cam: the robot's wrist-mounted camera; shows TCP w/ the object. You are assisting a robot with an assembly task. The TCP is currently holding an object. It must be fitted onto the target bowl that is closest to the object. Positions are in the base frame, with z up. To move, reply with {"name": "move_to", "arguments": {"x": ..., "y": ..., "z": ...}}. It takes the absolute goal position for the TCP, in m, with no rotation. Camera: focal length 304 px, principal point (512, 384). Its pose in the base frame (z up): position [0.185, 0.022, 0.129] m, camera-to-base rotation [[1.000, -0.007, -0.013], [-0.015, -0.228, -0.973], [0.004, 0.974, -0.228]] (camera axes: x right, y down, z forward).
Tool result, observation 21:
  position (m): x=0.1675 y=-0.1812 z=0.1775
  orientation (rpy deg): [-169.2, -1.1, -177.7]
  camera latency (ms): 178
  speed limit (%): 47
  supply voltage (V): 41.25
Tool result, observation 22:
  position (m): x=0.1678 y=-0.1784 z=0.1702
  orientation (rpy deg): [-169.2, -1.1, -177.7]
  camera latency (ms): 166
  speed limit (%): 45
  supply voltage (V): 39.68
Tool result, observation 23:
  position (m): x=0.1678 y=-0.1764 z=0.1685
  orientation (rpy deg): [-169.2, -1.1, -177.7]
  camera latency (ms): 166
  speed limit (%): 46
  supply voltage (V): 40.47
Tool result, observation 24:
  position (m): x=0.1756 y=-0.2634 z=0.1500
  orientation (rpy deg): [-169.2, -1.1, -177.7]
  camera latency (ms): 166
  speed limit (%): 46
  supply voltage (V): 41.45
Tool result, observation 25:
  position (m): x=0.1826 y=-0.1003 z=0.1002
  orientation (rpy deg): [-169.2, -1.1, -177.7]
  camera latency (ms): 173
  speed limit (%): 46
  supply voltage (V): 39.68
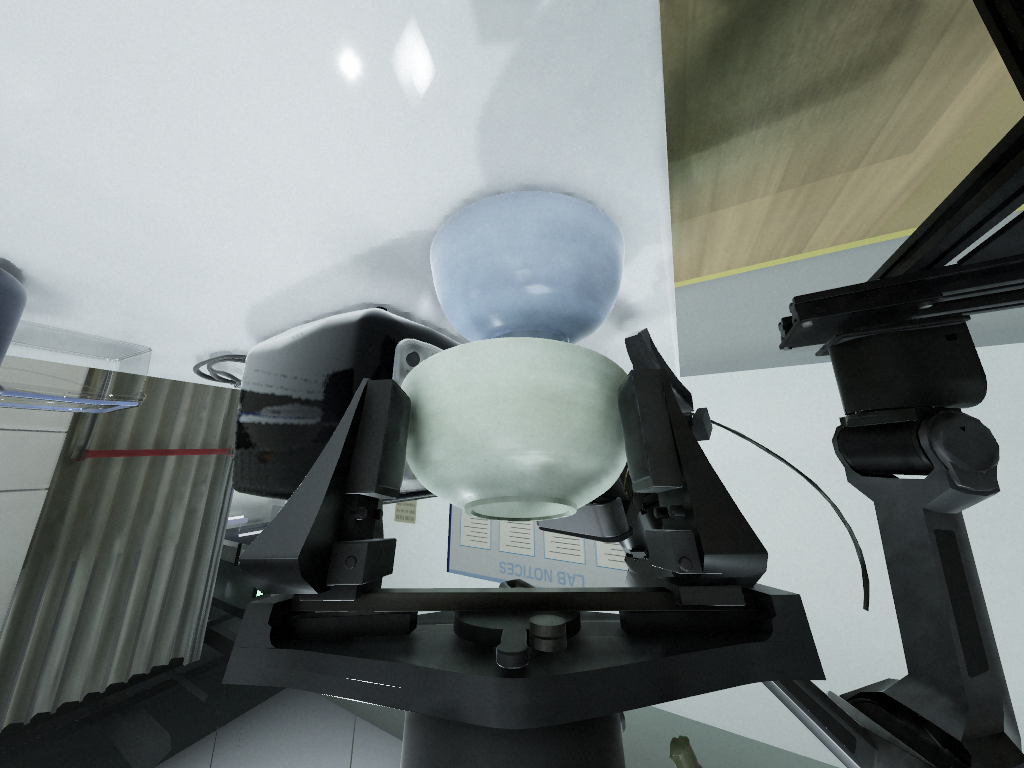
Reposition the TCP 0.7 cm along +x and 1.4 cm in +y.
{"name": "move_to", "arguments": {"x": 0.1896, "y": -0.0863, "z": 0.1002}}

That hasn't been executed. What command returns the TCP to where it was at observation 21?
{"name": "move_to", "arguments": {"x": 0.1675, "y": -0.1812, "z": 0.1775}}
